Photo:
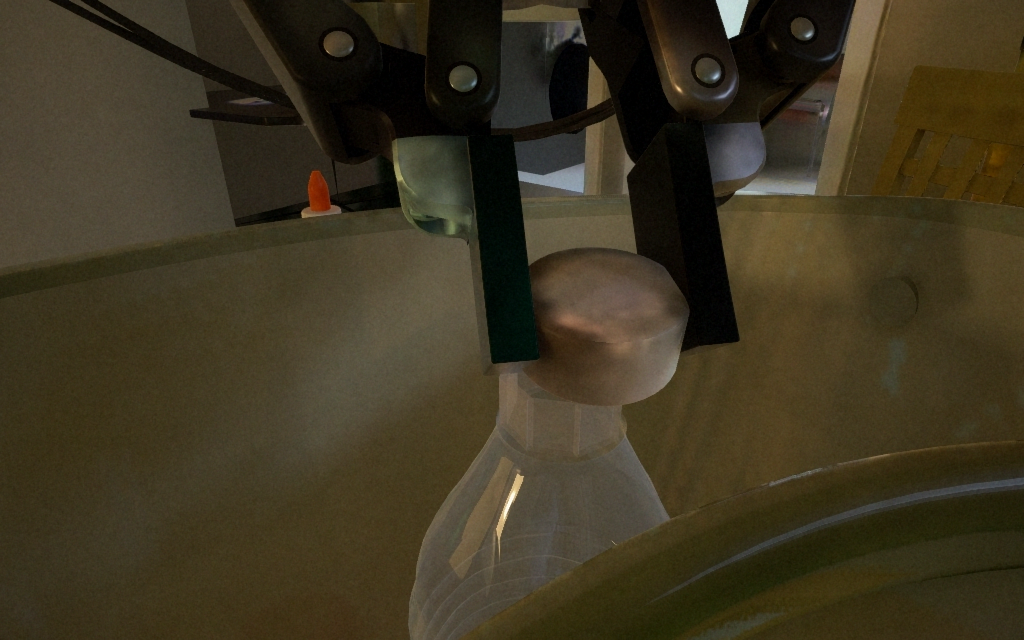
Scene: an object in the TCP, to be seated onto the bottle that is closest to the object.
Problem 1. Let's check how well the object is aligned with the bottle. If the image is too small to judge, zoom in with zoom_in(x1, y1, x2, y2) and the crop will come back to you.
zoom_in(390, 260, 740, 610)
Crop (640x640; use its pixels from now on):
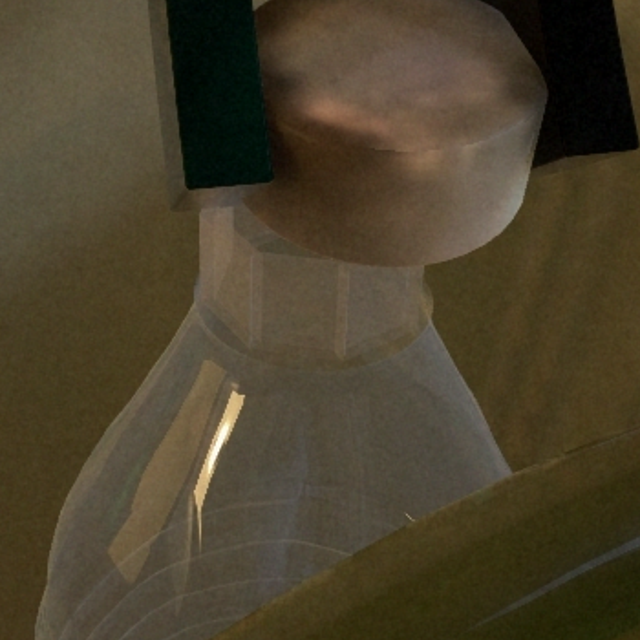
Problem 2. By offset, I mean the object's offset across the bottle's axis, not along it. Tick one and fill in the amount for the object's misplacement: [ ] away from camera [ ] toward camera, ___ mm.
Away from camera, 0.9 mm
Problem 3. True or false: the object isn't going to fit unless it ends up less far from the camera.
True
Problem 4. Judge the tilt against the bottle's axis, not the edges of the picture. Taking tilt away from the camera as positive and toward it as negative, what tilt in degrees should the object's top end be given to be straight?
+10.1°
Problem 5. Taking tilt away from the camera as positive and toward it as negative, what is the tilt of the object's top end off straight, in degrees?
-10.1°
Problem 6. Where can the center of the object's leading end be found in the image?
(373, 169)
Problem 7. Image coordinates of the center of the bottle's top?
(316, 203)
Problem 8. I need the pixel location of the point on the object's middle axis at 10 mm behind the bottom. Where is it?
(382, 85)
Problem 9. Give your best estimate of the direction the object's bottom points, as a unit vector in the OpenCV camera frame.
[0.00, 0.80, 0.60]
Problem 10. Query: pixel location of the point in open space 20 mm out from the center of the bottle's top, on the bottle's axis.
(323, 12)
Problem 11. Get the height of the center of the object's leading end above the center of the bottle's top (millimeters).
3.6 mm
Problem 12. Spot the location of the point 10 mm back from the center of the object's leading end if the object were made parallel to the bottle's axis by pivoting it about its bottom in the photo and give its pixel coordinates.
(379, 75)
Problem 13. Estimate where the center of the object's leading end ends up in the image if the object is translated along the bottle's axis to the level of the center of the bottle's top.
(371, 202)
